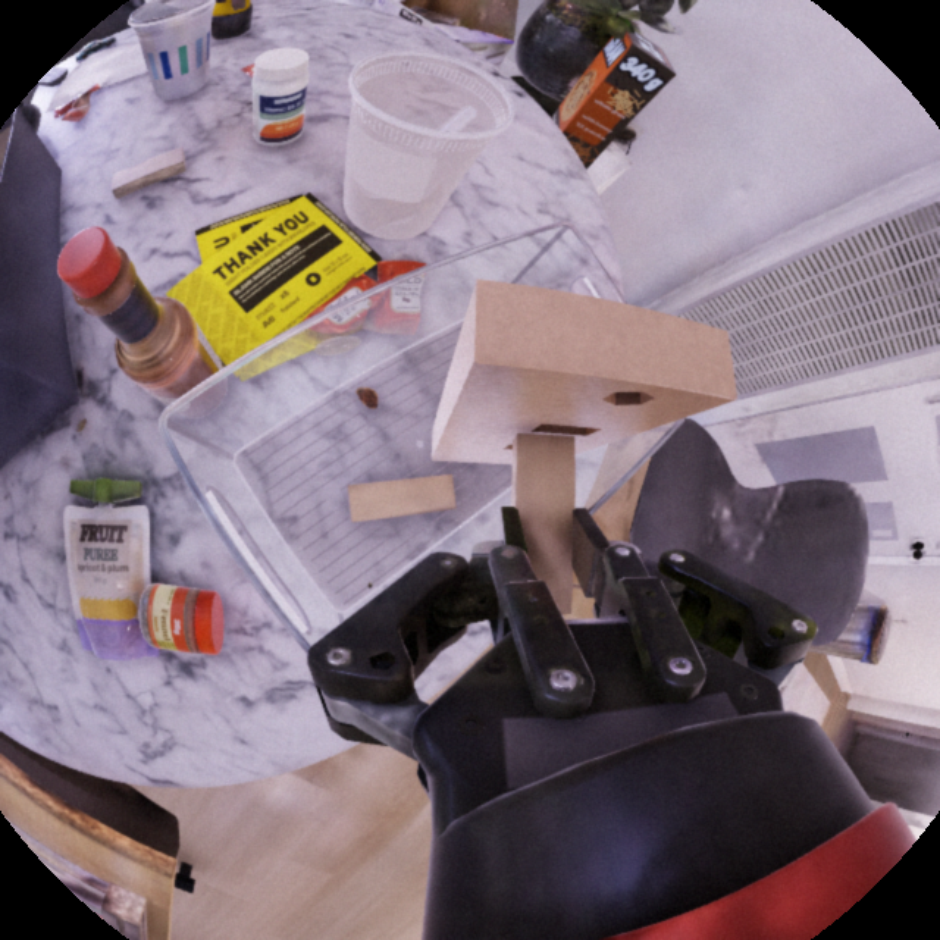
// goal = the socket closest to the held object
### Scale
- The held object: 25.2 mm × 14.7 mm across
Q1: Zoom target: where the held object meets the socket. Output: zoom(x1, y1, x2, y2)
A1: zoom(450, 360, 710, 620)
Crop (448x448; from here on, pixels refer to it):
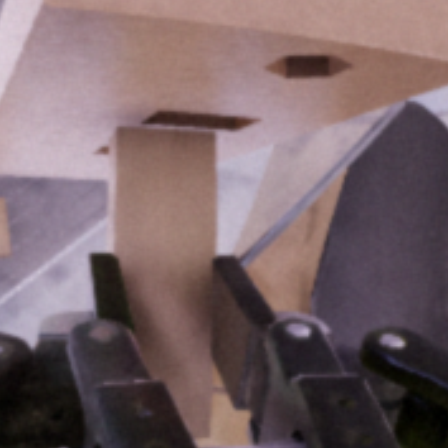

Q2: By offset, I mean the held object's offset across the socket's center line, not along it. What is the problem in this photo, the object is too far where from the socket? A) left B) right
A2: A

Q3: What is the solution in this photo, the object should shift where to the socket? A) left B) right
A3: B

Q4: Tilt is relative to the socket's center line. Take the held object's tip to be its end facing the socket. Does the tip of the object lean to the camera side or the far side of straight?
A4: It leans to the far side, by 2°.

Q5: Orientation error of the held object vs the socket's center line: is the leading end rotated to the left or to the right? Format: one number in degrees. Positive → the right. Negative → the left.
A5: 0

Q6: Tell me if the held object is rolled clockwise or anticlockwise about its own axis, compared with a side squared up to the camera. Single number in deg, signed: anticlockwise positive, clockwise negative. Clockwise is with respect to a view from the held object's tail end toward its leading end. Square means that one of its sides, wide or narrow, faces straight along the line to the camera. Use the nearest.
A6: -12
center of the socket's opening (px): (200, 121)
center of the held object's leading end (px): (161, 134)
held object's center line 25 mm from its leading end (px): (160, 232)
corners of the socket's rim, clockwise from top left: (139, 123), (160, 110), (264, 119), (236, 130)
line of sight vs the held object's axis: 77 deg
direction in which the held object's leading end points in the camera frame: [0.03, -0.99, 0.14]
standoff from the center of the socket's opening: 3.6 mm
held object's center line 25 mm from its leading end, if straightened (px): (160, 233)
